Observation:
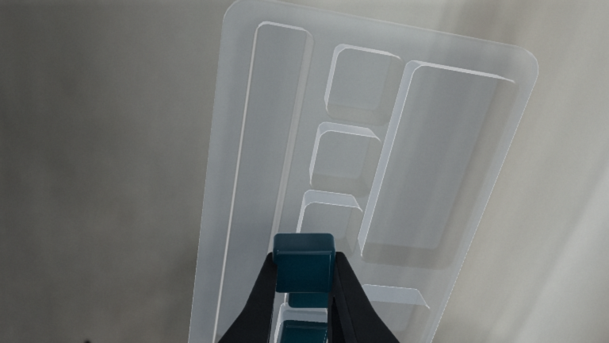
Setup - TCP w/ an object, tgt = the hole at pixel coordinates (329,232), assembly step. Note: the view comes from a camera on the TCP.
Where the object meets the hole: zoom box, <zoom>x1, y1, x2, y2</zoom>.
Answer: <zoom>230, 153, 420, 343</zoom>
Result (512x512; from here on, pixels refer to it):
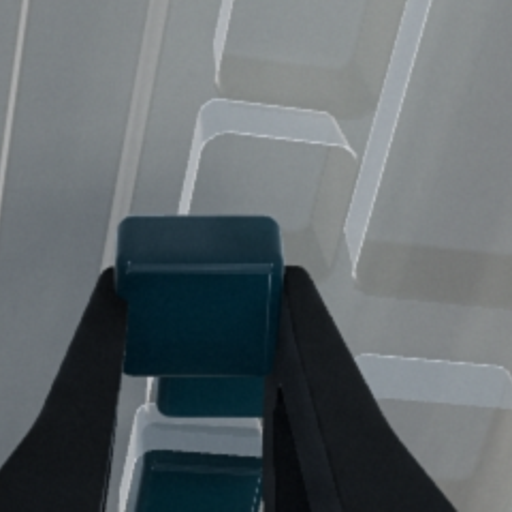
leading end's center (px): (197, 269)
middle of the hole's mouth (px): (268, 213)
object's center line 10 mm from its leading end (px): (198, 325)
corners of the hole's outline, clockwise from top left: (205, 130), (366, 150), (326, 290), (173, 274)
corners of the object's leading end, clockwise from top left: (117, 207), (279, 208), (271, 326), (120, 326)
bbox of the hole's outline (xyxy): [173, 130, 366, 290]
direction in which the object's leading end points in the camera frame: [-0.02, -0.54, 0.84]
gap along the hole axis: 11 mm
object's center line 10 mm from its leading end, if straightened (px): (205, 317)
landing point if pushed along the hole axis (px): (189, 220)
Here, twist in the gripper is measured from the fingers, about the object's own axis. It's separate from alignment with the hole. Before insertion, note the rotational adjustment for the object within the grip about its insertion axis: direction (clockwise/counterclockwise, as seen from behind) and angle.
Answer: Clockwise, 5°
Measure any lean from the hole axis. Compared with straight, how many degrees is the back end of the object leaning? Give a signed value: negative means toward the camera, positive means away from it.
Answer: +6°
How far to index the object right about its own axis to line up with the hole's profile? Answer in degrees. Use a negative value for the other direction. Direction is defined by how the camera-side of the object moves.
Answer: 10
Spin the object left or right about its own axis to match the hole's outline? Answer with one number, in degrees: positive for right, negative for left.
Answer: 10
